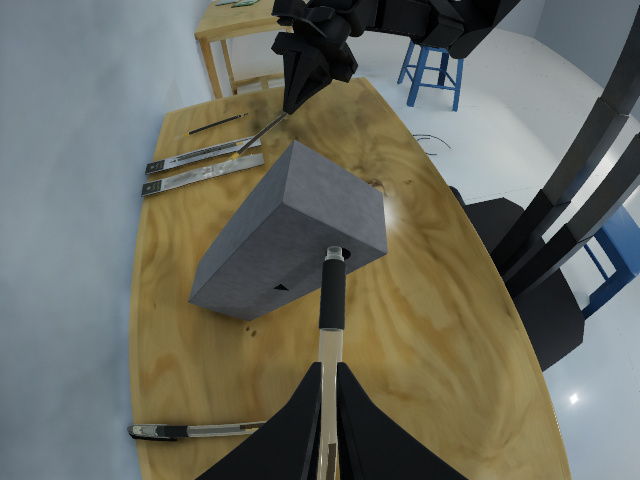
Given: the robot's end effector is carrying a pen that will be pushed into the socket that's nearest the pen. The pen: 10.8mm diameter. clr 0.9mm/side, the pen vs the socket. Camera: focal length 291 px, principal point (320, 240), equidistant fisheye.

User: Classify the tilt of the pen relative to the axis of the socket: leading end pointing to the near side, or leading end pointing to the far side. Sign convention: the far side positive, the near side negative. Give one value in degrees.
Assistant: -7
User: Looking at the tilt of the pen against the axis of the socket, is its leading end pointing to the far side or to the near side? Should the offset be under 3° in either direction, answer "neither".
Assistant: near side
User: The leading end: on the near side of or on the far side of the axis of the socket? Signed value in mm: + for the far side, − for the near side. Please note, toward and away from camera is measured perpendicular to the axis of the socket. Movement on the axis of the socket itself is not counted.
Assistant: -7
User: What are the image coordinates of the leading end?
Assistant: (334, 249)
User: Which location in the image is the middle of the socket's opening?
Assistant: (337, 254)
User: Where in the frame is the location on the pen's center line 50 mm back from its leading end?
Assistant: (330, 360)
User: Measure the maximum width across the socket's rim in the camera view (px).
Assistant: 26 px
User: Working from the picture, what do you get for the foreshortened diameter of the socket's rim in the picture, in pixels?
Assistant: 13 px
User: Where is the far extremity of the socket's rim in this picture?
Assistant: (337, 260)
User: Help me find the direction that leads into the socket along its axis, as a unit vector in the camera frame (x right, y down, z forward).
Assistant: [0.06, -0.84, 0.54]
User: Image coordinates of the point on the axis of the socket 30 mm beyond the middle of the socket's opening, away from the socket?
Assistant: (335, 313)
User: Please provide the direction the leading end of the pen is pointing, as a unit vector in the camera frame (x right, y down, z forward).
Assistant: [0.05, -0.90, 0.44]
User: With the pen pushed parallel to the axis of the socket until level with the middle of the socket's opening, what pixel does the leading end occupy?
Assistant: (334, 246)
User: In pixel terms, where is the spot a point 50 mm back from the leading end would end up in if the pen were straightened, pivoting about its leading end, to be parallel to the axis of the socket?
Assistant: (329, 359)
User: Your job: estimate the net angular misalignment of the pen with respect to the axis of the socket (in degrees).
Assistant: 7°
